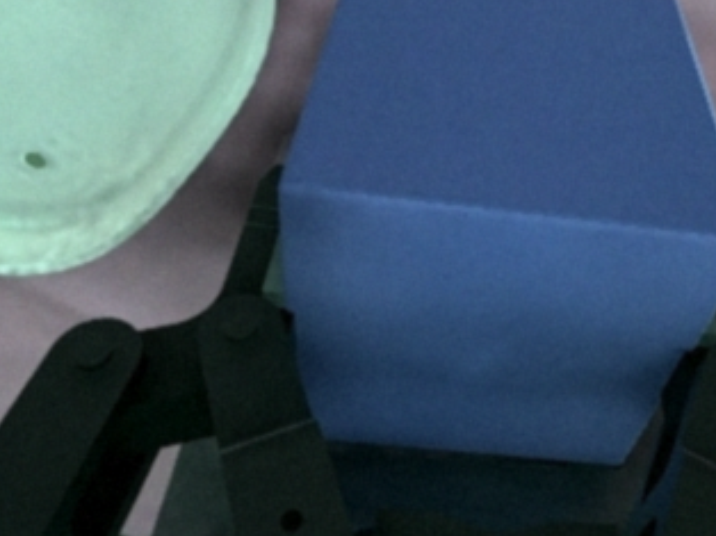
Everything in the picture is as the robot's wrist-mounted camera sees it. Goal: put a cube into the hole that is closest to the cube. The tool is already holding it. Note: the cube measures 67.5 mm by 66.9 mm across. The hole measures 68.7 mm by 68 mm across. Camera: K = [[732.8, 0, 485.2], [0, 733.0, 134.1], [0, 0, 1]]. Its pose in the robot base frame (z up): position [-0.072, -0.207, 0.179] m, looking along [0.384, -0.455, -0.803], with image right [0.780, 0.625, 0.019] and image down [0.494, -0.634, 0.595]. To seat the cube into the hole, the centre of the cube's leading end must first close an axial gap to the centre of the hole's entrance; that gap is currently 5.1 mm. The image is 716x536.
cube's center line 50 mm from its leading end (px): (501, 157)
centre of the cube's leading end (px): (465, 310)
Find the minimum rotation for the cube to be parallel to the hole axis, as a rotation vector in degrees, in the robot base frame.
[-5, -3, 0]
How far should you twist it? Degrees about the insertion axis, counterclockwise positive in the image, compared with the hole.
+1.6
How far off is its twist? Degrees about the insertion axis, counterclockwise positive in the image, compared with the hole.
-1.6
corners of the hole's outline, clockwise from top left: (335, 210), (580, 234), (622, 469), (286, 448)
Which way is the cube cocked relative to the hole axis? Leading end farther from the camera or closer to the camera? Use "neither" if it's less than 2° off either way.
farther
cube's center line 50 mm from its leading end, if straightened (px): (502, 141)
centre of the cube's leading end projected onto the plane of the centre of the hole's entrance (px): (462, 324)
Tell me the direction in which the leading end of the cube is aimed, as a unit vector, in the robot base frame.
[0.50, -0.86, -0.10]
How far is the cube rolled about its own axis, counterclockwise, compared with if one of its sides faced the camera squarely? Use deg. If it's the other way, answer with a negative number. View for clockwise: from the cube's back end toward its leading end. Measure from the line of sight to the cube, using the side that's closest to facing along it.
8.7
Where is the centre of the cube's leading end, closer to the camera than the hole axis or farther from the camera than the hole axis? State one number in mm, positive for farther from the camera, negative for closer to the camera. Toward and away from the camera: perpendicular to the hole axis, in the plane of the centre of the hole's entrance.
0
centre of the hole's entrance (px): (459, 322)
